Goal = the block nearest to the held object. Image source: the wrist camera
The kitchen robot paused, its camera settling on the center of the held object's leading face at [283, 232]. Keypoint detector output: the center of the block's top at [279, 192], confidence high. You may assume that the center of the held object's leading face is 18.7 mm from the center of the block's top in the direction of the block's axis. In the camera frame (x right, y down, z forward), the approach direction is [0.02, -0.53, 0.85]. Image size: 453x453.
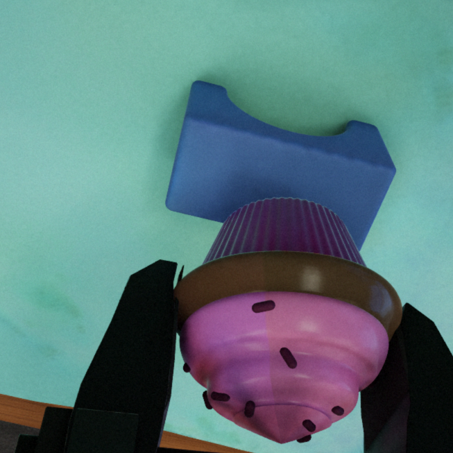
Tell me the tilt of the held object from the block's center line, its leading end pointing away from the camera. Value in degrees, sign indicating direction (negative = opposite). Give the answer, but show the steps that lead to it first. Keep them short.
Leading end at [283, 232]
50 mm back along its center line: [282, 440]
If it were straight, that would be at [294, 393]
The difference has a component of 60.2 px away from the camera
At about 3.51 px/mm, that's 60.2 / 3.51 = 17.2 mm
Its rear end leans asin(17.2 / 50) = 20° that way, so its leading end points toward the camera
Final answer: -20
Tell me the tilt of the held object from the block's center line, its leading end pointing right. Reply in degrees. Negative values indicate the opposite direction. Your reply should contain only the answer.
+3
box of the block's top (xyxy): [166, 118, 398, 257]
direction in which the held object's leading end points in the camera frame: [0.05, -0.79, 0.61]
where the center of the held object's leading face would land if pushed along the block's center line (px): [281, 193]
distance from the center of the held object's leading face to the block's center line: 0.5 mm
